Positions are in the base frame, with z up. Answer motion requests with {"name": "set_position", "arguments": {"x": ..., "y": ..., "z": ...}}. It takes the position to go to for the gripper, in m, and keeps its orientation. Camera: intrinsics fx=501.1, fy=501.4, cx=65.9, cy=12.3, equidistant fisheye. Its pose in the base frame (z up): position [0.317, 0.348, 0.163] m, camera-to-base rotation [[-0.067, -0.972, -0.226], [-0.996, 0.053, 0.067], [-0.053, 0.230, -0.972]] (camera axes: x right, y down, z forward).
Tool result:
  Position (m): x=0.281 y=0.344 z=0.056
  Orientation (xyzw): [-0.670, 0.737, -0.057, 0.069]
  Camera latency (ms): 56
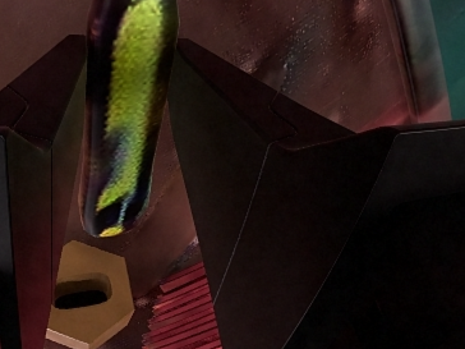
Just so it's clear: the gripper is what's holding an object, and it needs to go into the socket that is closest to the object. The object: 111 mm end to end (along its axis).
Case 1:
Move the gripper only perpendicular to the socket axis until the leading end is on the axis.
{"name": "set_position", "arguments": {"x": 0.274, "y": 0.353, "z": 0.068}}
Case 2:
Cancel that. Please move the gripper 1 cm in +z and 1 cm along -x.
{"name": "set_position", "arguments": {"x": 0.271, "y": 0.344, "z": 0.066}}
